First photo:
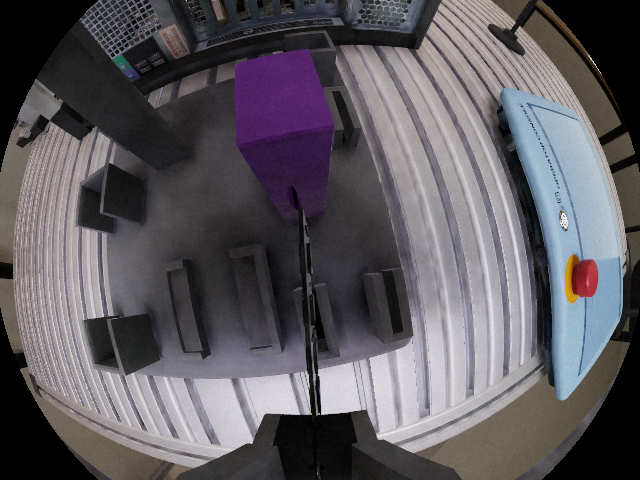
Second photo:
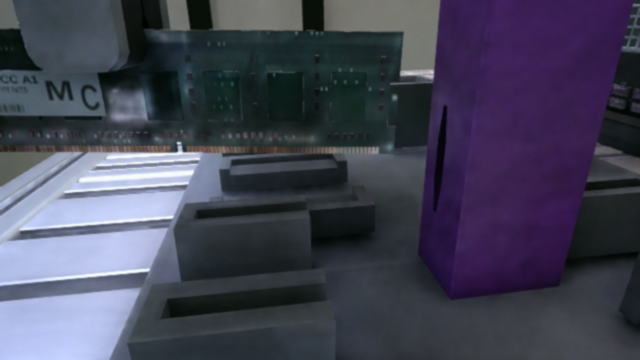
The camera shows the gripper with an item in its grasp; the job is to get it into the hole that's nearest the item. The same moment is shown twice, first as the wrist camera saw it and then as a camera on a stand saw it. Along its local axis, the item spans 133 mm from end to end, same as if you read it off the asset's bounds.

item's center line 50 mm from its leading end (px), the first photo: x=315, y=377

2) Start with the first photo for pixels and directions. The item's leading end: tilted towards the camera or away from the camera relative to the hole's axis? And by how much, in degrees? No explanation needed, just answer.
away, 1 degree
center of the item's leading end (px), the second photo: x=397, y=95
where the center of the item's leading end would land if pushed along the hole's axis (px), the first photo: x=296, y=180
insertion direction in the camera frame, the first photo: [-0.20, -0.97, 0.13]
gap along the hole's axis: 13.9 mm
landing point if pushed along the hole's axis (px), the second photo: x=451, y=93

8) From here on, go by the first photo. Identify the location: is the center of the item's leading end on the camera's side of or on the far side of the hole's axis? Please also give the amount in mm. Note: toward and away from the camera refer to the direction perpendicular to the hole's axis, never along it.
camera's side, 18.8 mm

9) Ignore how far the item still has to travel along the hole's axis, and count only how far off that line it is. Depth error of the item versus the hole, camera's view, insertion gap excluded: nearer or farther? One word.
nearer
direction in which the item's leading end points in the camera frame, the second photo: [1.00, 0.00, 0.02]
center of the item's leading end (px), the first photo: x=304, y=220

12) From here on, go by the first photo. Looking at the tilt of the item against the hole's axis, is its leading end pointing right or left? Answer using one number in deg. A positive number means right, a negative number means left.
8

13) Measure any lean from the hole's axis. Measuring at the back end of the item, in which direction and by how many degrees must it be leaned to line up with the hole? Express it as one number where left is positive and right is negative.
-8°
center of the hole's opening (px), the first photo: x=294, y=199

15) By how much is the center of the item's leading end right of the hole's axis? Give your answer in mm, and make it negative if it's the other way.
2.0

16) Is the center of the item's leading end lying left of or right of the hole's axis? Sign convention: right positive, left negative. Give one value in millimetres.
2.0
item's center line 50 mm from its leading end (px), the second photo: x=190, y=95
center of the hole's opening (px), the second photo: x=439, y=161
